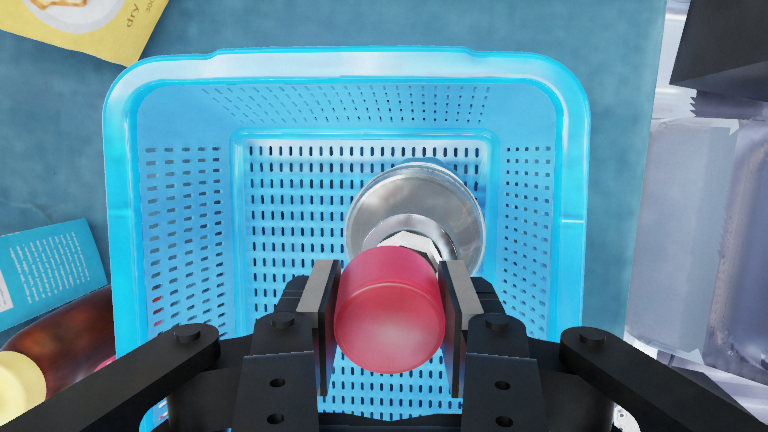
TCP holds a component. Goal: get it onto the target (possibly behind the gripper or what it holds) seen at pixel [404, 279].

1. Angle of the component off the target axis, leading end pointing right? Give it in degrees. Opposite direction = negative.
-9
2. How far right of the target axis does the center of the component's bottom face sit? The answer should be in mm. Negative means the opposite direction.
-3.7
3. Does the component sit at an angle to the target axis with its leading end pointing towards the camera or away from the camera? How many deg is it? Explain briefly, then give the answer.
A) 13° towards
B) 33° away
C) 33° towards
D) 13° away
If it were straight, the component would be seen about 16° from end-on
It's seen about 29° from end-on
Its back end leans 29 - 16 = 13° away from the camera, so its leading end points towards the camera
Final answer: A
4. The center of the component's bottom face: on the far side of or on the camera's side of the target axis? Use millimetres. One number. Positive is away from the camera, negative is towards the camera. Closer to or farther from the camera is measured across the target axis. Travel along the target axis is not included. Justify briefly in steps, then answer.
Leading end at [388, 290], target at [404, 279]
Gap along the axis ≈ 4.4 mm
Pushed straight on, it lands at [389, 286]
Its miss has a component of 10.7 px away from the camera
Scale that way ≈ 3.21 px/mm
Offset = 10.7 / 3.21 = 3.3 mm
Final answer: +3.3
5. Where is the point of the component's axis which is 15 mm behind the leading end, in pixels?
[389, 318]
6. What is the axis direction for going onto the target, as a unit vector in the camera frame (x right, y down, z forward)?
[0.09, -0.13, 0.99]
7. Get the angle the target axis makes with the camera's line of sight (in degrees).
15°
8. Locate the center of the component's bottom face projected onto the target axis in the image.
[403, 283]
